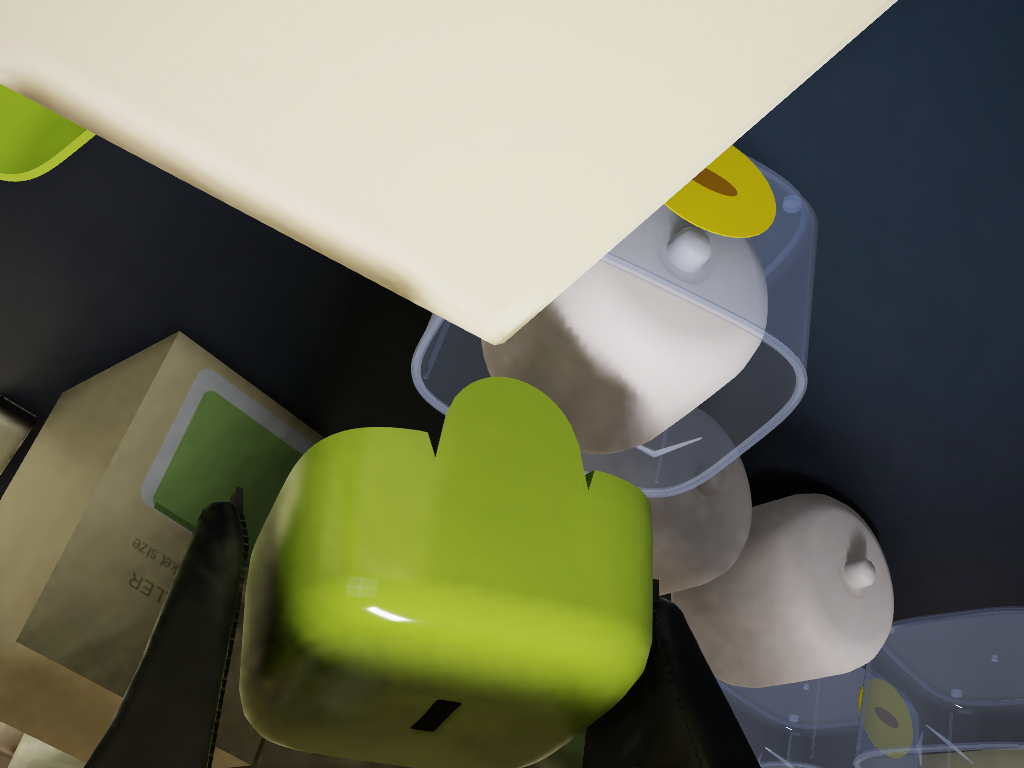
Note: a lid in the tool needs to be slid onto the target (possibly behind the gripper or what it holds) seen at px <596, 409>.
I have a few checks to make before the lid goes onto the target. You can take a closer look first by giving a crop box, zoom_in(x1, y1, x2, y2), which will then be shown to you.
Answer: zoom_in(240, 110, 860, 730)
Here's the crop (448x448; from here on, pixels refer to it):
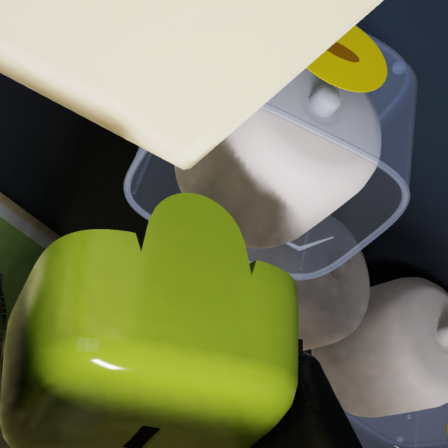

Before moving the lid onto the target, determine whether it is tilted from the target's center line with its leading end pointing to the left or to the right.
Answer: Left

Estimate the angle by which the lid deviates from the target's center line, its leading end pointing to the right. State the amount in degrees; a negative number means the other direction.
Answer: -14

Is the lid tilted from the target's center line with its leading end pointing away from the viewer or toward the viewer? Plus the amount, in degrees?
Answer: Away, 2 degrees

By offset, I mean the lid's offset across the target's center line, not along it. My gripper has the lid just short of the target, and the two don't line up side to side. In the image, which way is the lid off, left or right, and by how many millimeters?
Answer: Left, 16 mm

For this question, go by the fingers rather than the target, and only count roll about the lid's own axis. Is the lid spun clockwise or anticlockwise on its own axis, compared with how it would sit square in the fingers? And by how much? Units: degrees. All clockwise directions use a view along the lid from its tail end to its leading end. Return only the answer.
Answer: 0 degrees

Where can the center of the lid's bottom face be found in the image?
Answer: (148, 266)

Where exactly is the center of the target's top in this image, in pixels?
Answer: (257, 216)

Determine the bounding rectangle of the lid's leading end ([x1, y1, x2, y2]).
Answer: [86, 187, 223, 327]

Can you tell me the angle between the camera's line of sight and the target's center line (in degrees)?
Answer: 55 degrees

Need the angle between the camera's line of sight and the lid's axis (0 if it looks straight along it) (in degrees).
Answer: 58 degrees

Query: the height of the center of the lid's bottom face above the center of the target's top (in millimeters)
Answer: 16 mm

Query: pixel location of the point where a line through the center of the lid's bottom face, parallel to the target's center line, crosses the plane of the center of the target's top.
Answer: (171, 194)

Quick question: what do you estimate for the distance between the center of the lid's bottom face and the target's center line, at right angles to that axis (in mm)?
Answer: 16 mm
